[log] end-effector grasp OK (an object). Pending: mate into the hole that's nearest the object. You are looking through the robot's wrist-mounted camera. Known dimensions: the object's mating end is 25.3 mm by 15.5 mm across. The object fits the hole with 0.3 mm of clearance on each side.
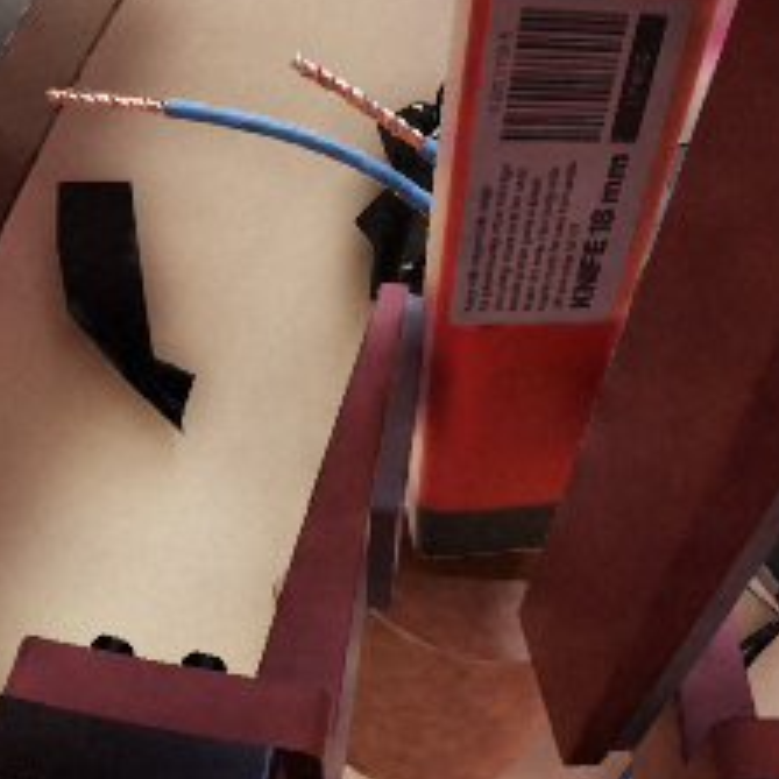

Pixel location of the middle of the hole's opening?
(476, 544)
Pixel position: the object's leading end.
(480, 522)
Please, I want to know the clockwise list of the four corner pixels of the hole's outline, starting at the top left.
(397, 505), (535, 516), (556, 582), (409, 575)
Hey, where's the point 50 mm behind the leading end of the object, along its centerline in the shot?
(522, 312)
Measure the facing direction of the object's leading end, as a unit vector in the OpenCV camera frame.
[-0.16, 0.72, 0.67]
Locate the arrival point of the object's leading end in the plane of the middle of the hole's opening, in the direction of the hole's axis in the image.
(474, 537)
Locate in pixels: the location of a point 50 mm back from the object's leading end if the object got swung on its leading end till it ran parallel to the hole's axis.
(579, 277)
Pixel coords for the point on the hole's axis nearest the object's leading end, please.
(482, 530)
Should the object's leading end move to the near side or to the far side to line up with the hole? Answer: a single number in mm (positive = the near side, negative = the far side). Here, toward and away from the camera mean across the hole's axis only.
2
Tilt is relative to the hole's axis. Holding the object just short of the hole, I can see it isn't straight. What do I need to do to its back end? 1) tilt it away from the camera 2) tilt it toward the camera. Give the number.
1
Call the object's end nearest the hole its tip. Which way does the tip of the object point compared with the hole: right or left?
Right
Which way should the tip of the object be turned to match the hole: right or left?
Left
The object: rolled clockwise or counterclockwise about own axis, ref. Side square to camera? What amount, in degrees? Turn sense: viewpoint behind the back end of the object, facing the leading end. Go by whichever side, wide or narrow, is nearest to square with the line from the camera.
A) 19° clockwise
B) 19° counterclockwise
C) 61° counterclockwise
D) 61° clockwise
B
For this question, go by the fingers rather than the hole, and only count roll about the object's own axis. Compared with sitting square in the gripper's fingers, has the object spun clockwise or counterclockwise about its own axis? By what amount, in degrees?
counterclockwise, 13°
